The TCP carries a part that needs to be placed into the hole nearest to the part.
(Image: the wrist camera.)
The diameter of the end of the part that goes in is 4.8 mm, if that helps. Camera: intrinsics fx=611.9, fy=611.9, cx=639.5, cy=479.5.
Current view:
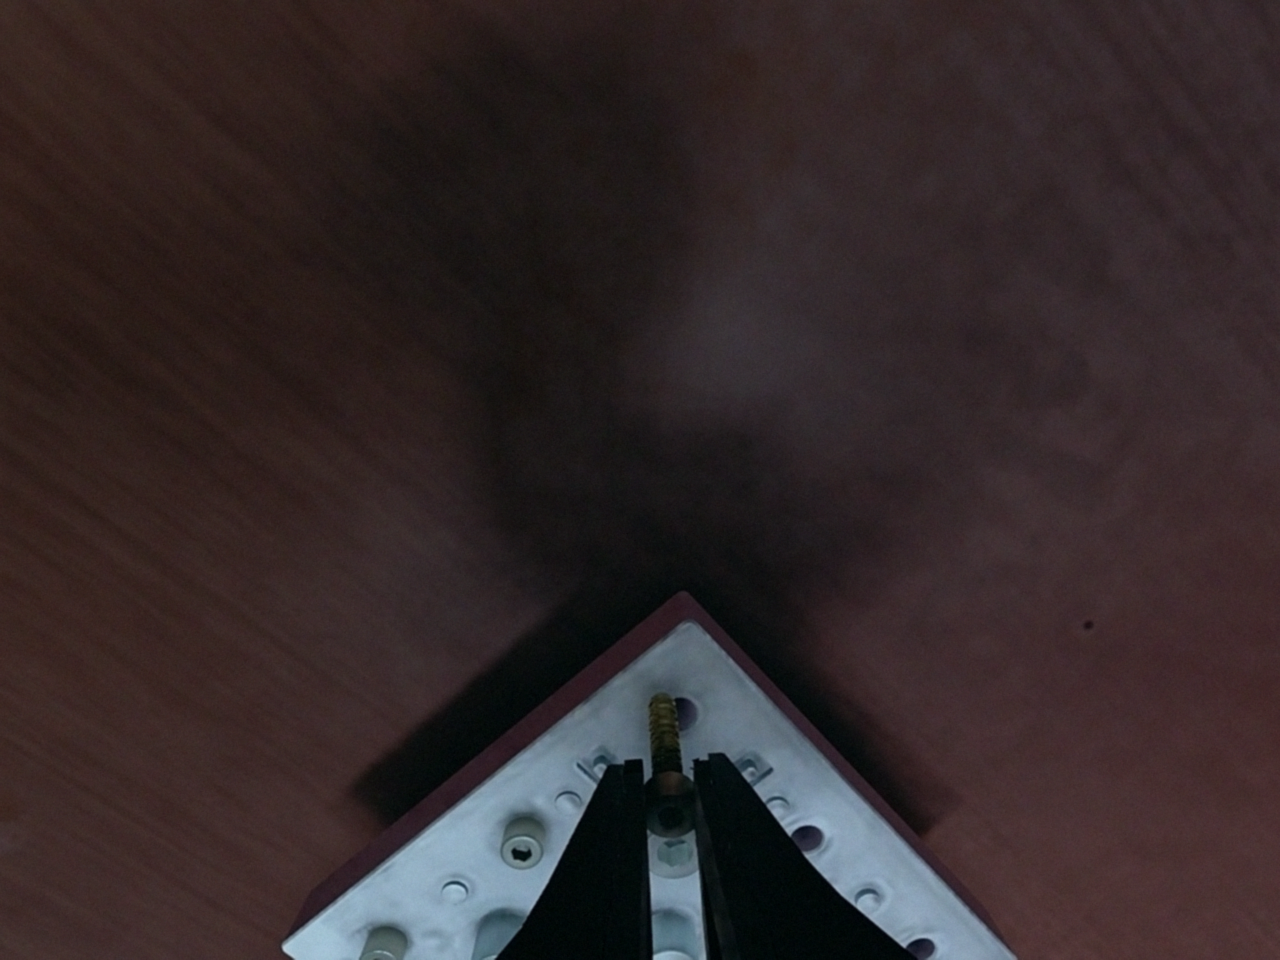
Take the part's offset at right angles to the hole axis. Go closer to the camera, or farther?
Farther.
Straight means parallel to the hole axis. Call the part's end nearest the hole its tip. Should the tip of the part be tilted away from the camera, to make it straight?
Yes
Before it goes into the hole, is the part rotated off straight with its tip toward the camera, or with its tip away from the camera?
It's rotated with its tip toward the camera.
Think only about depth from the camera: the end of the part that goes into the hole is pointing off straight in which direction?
Toward the camera
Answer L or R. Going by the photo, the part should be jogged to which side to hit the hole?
R
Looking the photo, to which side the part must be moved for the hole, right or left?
Right
